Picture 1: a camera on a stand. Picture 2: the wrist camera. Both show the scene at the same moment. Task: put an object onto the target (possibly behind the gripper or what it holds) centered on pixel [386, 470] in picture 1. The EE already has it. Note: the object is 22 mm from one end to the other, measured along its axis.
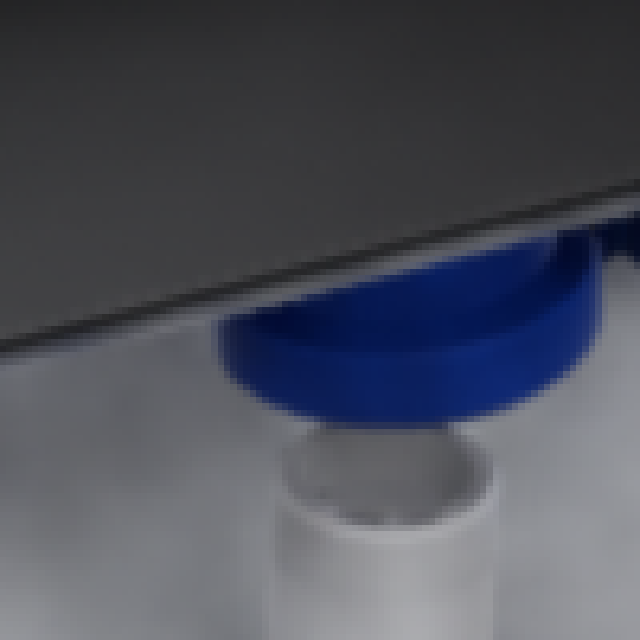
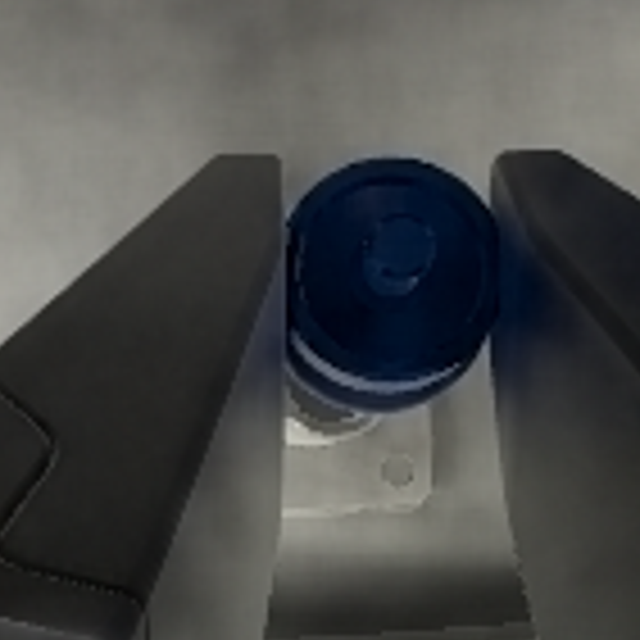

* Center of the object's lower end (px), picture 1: [406, 333]
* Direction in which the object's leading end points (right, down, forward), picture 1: [0.12, 0.79, 0.60]
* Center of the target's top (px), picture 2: [334, 376]
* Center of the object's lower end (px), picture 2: [376, 305]
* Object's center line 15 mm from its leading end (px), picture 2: [393, 266]
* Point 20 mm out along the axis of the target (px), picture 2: [380, 349]
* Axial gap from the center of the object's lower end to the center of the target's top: 2.8 mm
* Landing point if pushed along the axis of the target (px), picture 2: [370, 310]
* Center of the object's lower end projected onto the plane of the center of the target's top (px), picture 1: [403, 399]
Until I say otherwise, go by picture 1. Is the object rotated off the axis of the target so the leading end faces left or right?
Right
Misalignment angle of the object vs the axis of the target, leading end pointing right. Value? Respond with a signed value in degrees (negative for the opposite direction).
5
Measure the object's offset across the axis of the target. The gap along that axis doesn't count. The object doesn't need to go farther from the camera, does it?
No, it doesn't.
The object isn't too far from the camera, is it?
Yes, it is.
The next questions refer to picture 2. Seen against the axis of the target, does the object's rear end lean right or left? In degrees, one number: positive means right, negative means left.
-5
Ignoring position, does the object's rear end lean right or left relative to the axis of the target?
Left
